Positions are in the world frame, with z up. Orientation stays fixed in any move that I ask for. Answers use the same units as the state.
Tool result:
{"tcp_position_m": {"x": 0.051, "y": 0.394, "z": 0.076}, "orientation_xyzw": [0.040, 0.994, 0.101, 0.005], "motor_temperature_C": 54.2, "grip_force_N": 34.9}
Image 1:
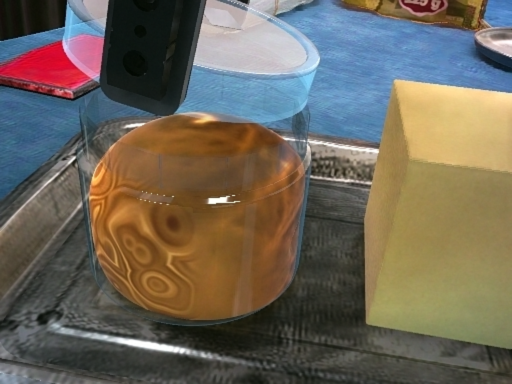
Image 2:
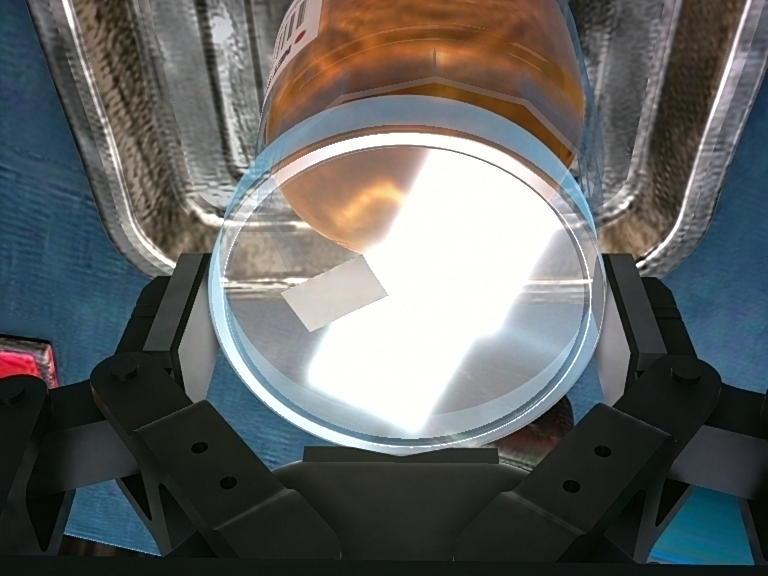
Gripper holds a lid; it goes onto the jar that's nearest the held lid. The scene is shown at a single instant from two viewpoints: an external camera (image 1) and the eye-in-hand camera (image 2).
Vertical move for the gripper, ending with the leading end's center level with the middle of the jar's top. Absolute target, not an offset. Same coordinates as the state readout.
{"x": 0.051, "y": 0.394, "z": 0.062}
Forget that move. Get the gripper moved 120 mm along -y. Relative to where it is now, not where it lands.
{"x": 0.000, "y": -0.120, "z": 0.000}
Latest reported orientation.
[0.040, 0.994, 0.101, 0.005]
